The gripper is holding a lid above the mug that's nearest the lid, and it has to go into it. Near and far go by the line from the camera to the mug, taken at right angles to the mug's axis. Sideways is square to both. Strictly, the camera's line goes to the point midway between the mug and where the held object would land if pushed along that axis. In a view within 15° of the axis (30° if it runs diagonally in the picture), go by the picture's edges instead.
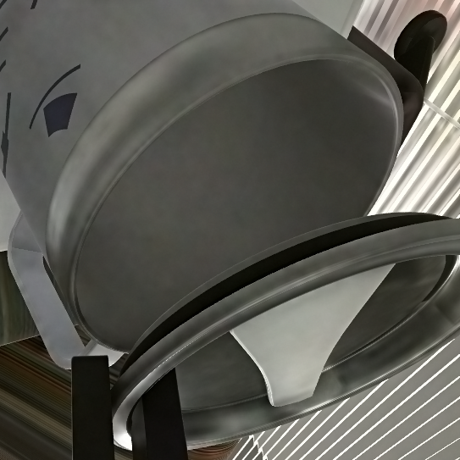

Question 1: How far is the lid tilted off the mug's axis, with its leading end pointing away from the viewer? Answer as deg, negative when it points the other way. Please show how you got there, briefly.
Leading end at (283, 332)
10 mm back along its center line: (302, 370)
If it were straight, that would be at (309, 366)
The difference has a component of 0.1 px away from the viewer
At about 1.34 px/mm, that's 0.1 / 1.34 = 0.1 mm
Its tail end leans asin(0.1 / 10) = 1° that way, so its leading end points toward the viewer
Answer: -1
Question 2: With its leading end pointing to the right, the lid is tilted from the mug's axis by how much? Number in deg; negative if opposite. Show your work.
Leading end at (283, 332)
10 mm back along its center line: (302, 370)
If it were straight, that would be at (309, 366)
The difference has a component of 7.7 px to the left
At about 4.6 px/mm, that's 7.7 / 4.6 = 1.7 mm
Its tail end leans asin(1.7 / 10) = 10° that way, so its leading end points to the right
Answer: 10
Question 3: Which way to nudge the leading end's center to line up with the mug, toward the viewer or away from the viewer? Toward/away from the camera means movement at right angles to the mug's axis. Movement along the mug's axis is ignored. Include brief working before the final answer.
Leading end at (283, 332), mug at (241, 240)
Gap along the axis ≈ 23.1 mm
Pushed straight in, it lands at (231, 264)
Its miss has a component of 12.7 px away from the viewer
Scale that way ≈ 2.08 px/mm
Offset = 12.7 / 2.08 = 6.1 mm
Answer: Toward
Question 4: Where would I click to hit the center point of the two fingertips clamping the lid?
(119, 381)
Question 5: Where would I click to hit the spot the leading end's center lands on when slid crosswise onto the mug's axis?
(297, 309)
